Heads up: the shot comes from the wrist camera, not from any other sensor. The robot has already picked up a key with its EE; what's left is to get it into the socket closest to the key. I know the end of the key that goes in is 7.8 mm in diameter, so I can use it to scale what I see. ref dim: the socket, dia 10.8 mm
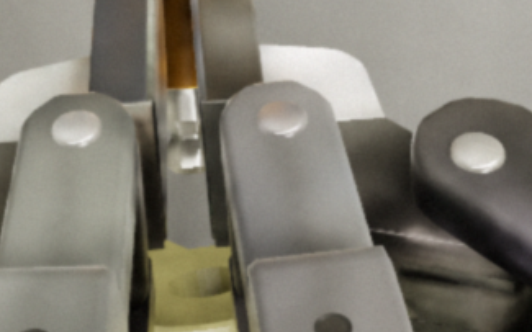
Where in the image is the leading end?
(191, 171)

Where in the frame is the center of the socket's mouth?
(206, 282)

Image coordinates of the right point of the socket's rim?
(246, 275)

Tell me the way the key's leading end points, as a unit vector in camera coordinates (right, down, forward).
[0.08, 1.00, 0.03]

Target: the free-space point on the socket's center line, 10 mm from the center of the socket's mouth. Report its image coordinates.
(195, 210)

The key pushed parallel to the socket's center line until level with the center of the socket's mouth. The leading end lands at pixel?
(210, 287)

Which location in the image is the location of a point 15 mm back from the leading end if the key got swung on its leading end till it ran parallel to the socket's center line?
(173, 60)

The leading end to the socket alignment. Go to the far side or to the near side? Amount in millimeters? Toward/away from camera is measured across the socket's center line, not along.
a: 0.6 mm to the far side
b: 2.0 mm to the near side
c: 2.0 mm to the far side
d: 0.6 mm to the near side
c

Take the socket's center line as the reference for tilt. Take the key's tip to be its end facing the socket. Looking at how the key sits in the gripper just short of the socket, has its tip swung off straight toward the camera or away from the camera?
Its tip has swung 6° toward the camera.

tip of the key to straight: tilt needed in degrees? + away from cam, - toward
+6°

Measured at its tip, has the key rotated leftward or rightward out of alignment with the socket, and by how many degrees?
Leftward, 5°

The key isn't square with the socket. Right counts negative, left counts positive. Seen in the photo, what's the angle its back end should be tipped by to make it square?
5°

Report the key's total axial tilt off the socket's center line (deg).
7°
